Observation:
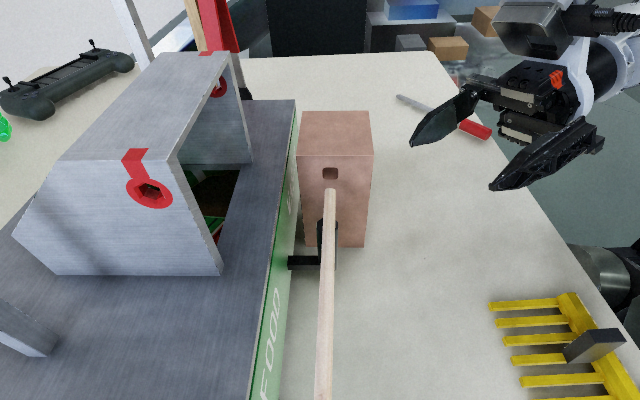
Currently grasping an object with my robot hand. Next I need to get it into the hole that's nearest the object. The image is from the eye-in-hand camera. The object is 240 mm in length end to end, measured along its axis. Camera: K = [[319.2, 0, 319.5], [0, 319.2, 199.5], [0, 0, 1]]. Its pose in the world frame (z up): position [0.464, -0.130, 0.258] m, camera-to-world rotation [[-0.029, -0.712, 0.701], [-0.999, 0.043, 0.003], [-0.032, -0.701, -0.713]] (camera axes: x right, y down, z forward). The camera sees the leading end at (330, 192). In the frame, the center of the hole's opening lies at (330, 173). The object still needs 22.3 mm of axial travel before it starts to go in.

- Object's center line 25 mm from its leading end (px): (329, 215)
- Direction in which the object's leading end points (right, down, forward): [0.05, -0.64, 0.77]
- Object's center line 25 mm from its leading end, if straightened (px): (329, 218)
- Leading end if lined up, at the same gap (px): (329, 193)
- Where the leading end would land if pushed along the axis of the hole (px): (330, 171)
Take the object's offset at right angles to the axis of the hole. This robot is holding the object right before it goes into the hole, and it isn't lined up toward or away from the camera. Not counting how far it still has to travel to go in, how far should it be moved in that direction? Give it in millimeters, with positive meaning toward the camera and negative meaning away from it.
-2 mm
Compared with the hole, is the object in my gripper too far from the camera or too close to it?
It's too close to the camera.
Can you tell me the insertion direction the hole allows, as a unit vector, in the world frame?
[1.00, -0.07, 0.00]
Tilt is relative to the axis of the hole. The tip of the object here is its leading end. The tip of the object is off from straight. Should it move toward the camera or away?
toward
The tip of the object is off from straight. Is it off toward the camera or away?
away
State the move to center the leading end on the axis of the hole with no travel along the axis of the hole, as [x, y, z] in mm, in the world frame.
[0.0, 0.4, -1.7]
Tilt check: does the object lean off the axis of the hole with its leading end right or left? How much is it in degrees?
0°
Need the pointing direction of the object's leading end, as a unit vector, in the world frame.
[0.99, -0.07, -0.10]
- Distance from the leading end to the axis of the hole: 2 mm
